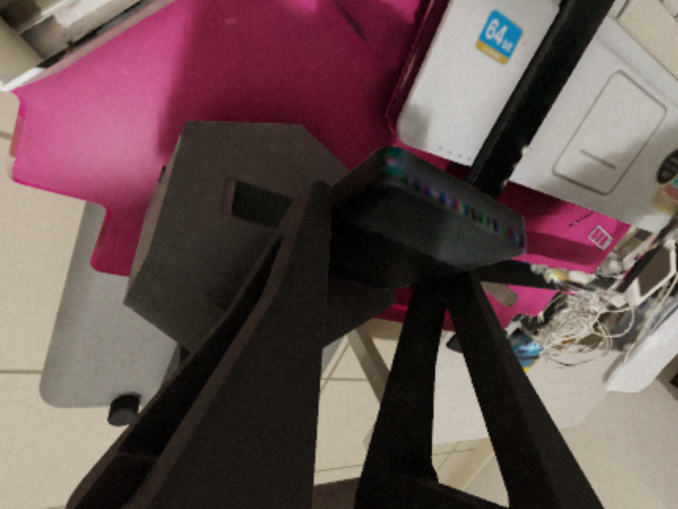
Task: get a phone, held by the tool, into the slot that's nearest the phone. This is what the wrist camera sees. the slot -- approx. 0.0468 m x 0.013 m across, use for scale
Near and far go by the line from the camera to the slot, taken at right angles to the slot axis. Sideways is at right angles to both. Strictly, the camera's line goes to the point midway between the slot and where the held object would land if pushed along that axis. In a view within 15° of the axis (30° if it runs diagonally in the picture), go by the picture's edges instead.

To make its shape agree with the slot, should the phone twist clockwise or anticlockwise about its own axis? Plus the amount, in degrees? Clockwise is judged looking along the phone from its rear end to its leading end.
anticlockwise, 6°
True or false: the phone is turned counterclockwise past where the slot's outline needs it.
False
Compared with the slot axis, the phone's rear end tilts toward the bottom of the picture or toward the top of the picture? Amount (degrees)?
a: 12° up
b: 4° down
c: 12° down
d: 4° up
b
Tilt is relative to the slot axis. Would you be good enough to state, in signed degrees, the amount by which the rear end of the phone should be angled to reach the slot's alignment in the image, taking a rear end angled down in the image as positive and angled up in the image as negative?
-4°
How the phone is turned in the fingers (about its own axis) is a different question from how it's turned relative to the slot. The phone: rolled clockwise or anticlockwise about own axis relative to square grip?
anticlockwise
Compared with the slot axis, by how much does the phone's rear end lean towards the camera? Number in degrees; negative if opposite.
10
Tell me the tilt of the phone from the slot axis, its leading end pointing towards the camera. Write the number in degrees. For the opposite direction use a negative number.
-10
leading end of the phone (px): (336, 263)
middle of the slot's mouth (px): (299, 218)
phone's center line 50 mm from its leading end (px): (452, 209)
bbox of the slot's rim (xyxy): [230, 180, 355, 250]
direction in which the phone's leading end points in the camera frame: [-0.54, 0.32, 0.78]
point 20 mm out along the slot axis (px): (331, 187)
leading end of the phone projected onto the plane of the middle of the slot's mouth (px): (327, 269)
